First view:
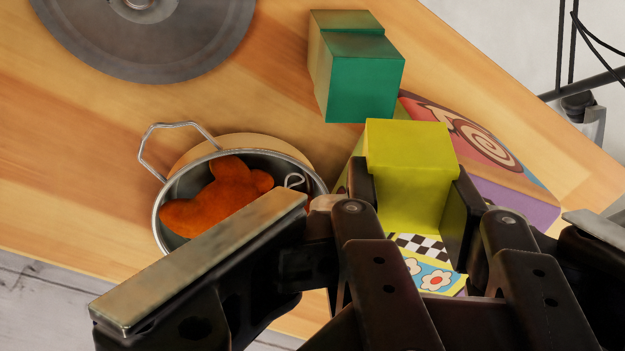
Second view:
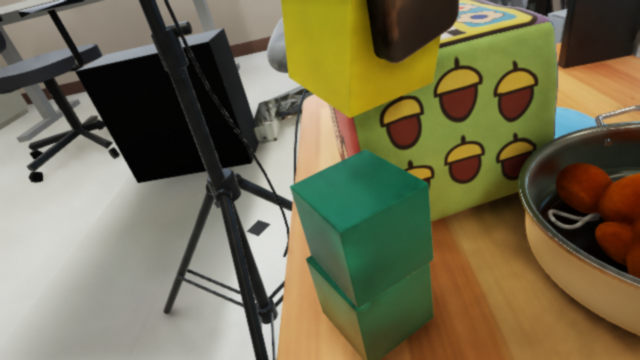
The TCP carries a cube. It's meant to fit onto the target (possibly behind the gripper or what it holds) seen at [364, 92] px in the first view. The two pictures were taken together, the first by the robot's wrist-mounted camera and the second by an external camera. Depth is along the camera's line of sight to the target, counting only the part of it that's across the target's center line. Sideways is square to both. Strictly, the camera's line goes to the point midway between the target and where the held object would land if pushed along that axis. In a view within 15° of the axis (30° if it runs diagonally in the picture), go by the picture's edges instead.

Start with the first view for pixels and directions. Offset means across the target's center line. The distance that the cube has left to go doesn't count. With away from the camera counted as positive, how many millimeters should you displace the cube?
-16.4 mm
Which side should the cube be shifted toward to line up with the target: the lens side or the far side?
the lens side
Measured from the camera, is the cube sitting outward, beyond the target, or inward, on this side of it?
Outward
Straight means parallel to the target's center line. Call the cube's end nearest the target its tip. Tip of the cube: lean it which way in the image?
Left
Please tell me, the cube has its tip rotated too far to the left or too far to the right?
Too far to the right.
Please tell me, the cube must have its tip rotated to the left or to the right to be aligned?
To the left.
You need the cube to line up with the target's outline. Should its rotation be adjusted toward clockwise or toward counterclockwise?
It should be adjusted toward clockwise.
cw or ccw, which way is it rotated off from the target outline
ccw
